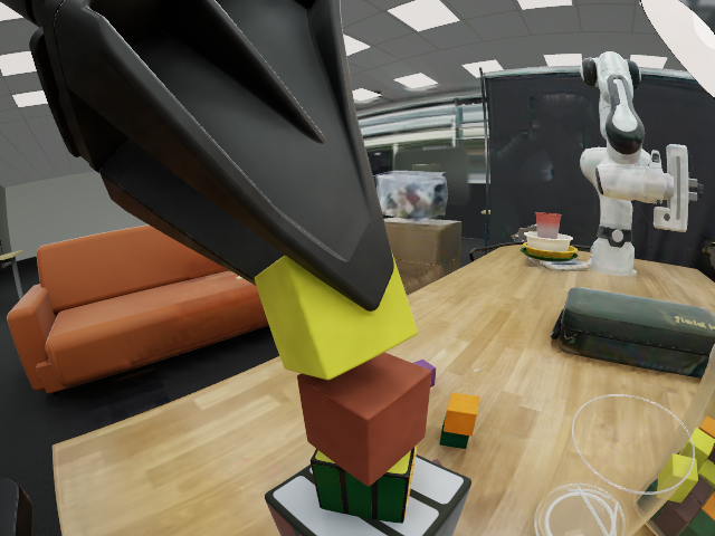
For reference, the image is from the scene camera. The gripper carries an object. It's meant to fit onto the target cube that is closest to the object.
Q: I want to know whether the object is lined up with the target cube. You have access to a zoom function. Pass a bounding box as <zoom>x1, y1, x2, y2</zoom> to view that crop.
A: <zoom>240, 190, 520, 470</zoom>
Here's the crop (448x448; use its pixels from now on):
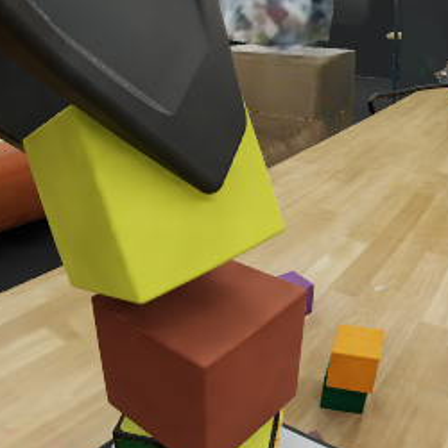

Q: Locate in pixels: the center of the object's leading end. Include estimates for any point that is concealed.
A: x=172, y=263

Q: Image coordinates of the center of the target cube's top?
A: x=199, y=294

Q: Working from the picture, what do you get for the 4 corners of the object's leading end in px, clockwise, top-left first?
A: x=70, y=287, x=193, y=234, x=287, y=230, x=141, y=306

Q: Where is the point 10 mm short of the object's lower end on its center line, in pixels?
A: x=151, y=201

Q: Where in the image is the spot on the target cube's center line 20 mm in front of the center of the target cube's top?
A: x=196, y=179

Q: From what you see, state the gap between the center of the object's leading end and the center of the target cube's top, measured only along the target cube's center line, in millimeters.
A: 7

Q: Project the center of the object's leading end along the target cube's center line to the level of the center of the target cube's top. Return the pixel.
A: x=174, y=301

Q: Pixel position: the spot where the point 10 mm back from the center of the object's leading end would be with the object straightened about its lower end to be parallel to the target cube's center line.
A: x=169, y=203

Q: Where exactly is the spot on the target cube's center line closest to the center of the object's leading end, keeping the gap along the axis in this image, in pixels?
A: x=198, y=256

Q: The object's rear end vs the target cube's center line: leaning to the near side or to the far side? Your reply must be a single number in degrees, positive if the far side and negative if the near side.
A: 16

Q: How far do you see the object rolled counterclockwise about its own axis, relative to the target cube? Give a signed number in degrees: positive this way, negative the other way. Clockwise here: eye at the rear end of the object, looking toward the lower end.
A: -9

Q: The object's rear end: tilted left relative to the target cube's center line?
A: Yes

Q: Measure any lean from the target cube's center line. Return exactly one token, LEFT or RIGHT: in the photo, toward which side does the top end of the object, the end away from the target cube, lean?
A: LEFT

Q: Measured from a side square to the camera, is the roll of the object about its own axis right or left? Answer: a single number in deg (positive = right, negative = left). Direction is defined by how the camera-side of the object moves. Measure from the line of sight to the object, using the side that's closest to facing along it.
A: 28

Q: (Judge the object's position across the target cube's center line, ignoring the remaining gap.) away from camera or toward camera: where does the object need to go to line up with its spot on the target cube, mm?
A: away from camera, 2 mm
